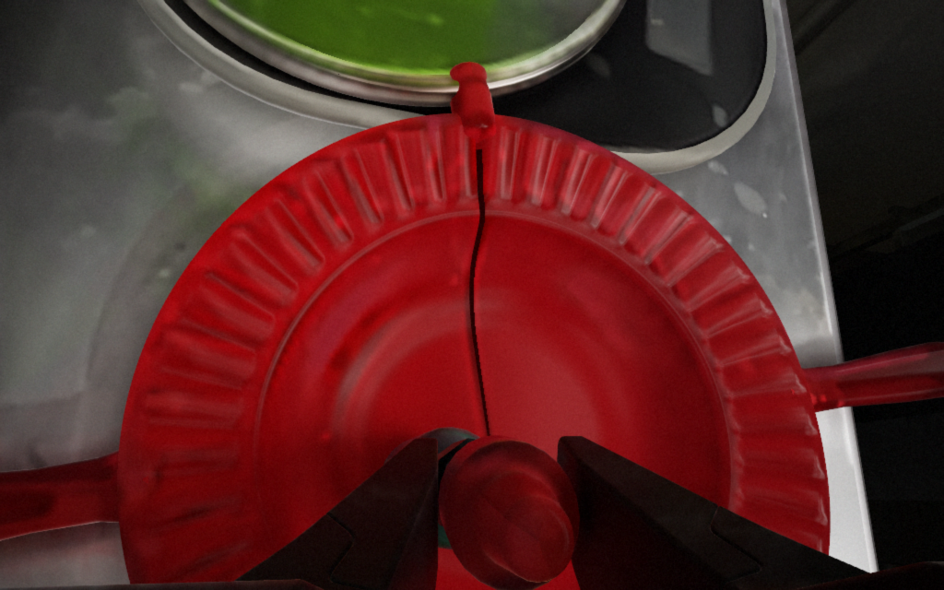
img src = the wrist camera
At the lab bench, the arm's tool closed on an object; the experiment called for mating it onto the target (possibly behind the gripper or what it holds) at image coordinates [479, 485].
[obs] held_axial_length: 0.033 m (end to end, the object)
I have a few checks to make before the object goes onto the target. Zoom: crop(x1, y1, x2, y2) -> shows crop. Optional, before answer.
crop(370, 280, 680, 590)
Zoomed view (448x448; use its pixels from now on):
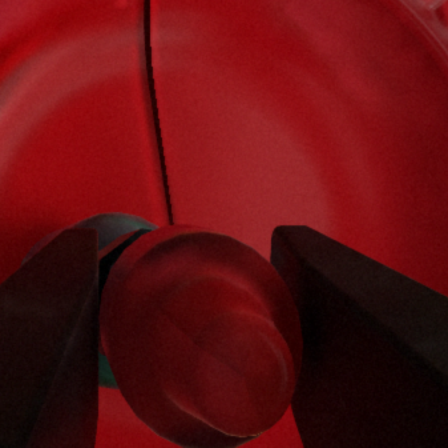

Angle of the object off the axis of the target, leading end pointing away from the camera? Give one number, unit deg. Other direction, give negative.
+10

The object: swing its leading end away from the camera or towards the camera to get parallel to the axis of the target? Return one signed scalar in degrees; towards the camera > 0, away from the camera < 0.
+10

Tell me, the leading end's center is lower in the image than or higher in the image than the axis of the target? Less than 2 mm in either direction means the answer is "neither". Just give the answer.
lower

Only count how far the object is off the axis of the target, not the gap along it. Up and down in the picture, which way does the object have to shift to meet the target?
Up

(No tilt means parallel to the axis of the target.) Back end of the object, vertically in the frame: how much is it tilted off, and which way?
7°, down

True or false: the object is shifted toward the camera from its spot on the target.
False

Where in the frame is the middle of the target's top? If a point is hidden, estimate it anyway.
[157, 296]

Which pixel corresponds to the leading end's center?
[185, 317]

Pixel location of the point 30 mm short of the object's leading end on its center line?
[223, 367]

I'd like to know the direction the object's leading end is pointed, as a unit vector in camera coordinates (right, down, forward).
[-0.07, 0.19, 0.98]

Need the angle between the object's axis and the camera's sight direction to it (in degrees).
10 deg

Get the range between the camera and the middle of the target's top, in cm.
11.4 cm

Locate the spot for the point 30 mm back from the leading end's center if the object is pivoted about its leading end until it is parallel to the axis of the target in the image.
[281, 322]

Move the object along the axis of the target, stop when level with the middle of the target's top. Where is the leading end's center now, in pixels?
[173, 317]
